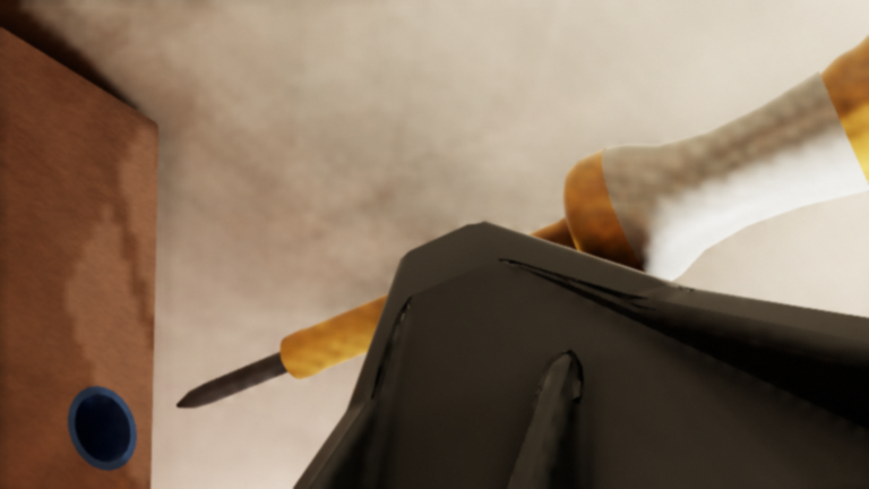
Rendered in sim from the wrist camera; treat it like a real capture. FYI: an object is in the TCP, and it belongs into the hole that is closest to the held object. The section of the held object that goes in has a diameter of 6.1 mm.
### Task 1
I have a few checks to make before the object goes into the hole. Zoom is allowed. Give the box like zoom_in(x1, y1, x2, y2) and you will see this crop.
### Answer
zoom_in(0, 109, 380, 489)
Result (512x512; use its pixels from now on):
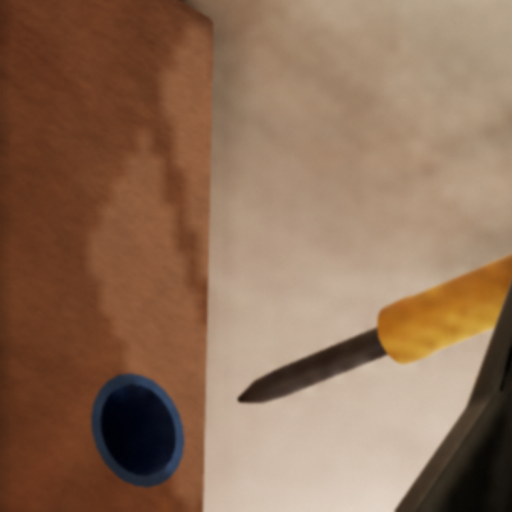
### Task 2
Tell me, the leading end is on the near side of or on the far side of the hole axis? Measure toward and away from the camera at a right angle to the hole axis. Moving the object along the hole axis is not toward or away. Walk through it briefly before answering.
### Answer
Leading end at (239, 399), hole at (139, 429)
Gap along the axis ≈ 2.0 mm
Pushed straight in, it lands at (226, 405)
Its miss has a component of 89.5 px to the far side
Scale that way ≈ 7.35 px/mm
Offset = 89.5 / 7.35 = 12.2 mm
Answer: far side
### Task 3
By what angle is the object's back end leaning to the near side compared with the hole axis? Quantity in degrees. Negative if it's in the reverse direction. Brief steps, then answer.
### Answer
Leading end at (239, 399)
20 mm back along its center line: (389, 337)
If it were straight, that would be at (389, 337)
The difference has a component of 0.2 px to the far side
At about 5.97 px/mm, that's 0.2 / 5.97 = 0.0 mm
Its back end leans asin(0.0 / 20) = 0° that way
Answer: 0
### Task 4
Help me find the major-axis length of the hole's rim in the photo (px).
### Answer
94
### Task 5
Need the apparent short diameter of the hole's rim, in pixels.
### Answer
72
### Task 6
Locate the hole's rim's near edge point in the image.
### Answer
(104, 443)
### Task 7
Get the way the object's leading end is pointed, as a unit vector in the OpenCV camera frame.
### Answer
[-0.83, 0.37, 0.41]
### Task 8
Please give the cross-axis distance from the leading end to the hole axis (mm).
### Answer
12.2
